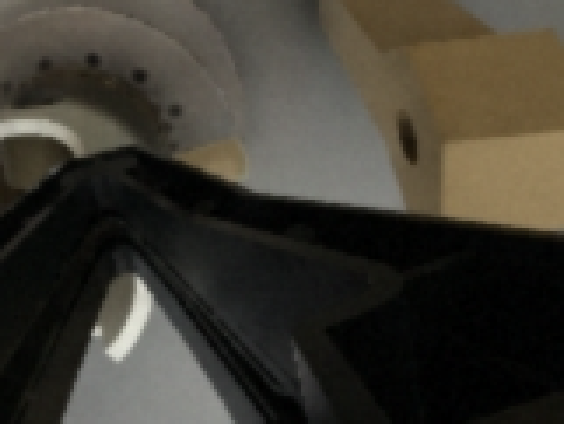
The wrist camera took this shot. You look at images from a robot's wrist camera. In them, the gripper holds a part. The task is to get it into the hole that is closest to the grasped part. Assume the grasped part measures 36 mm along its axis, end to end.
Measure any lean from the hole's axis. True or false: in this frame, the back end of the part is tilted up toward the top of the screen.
False
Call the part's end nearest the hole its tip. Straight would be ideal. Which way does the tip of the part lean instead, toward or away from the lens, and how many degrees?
Away from the lens, 14°
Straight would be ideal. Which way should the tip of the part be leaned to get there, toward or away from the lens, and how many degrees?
Toward the lens, 14°
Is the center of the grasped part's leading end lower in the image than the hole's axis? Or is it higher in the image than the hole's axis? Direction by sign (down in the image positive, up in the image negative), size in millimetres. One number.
1
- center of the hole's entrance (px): (406, 135)
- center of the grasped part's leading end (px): (242, 157)
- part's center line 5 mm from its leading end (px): (214, 166)
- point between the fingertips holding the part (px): (103, 200)
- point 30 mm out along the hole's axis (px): (227, 154)
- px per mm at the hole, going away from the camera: 1.7
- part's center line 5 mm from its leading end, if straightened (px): (212, 160)
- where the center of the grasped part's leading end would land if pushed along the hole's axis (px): (408, 139)
